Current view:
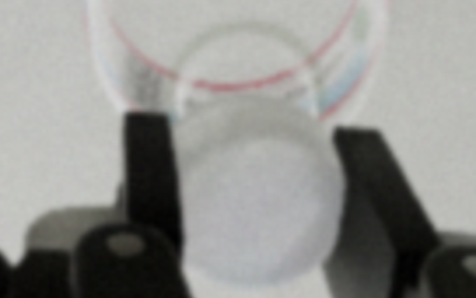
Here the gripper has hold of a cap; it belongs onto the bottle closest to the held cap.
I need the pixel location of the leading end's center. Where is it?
(244, 176)
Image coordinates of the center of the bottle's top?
(248, 122)
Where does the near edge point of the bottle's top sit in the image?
(241, 58)
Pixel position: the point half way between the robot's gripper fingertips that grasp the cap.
(242, 176)
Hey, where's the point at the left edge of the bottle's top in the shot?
(179, 129)
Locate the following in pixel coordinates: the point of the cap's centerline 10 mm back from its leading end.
(252, 207)
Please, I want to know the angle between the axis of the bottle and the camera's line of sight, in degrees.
25°
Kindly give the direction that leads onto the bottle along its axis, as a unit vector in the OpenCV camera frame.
[0.09, -0.35, 0.93]
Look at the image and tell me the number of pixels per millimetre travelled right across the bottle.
6.2
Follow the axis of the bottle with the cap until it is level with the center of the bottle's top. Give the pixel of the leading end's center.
(240, 139)
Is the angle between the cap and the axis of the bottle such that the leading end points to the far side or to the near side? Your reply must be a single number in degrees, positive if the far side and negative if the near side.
0
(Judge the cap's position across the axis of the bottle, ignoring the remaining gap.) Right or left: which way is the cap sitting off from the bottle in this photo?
left
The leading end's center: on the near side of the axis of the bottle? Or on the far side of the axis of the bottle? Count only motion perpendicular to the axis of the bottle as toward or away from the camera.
far side
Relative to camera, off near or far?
Far
